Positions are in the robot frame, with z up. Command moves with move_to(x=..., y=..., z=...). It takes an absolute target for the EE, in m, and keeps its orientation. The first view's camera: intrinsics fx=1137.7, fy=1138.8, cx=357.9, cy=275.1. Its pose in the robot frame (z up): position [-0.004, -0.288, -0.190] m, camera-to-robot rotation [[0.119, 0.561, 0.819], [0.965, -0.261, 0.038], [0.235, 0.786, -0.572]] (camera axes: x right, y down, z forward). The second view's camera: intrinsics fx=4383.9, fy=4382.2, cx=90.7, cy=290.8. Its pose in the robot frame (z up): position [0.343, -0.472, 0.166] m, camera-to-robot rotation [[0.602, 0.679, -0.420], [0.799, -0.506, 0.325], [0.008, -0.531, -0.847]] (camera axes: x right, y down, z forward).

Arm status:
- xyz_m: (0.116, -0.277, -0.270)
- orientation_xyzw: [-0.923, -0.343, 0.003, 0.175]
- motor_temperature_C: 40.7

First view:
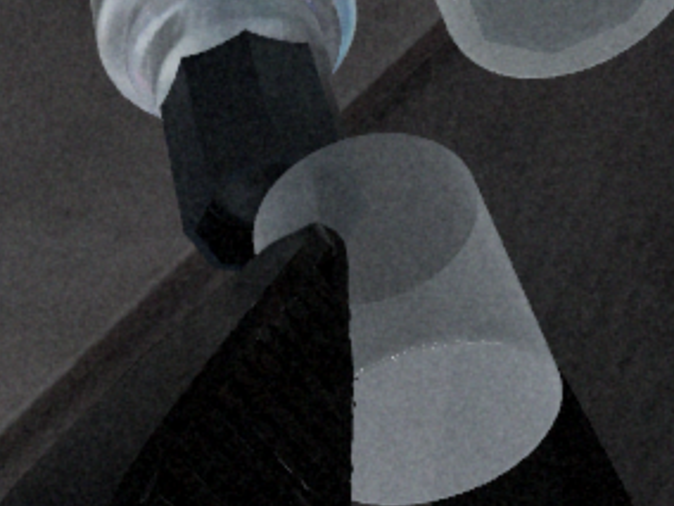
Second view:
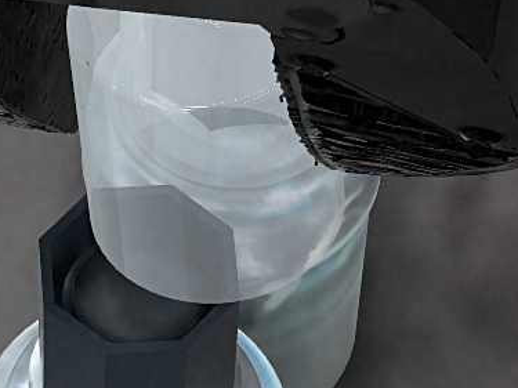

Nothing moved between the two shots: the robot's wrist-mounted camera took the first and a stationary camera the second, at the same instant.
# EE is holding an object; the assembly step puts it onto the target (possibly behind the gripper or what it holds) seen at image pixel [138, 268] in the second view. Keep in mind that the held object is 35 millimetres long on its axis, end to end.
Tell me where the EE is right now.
(0.116, -0.277, -0.270)
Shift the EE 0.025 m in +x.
move_to(x=0.141, y=-0.277, z=-0.270)
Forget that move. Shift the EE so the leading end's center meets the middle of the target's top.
move_to(x=0.115, y=-0.289, z=-0.275)
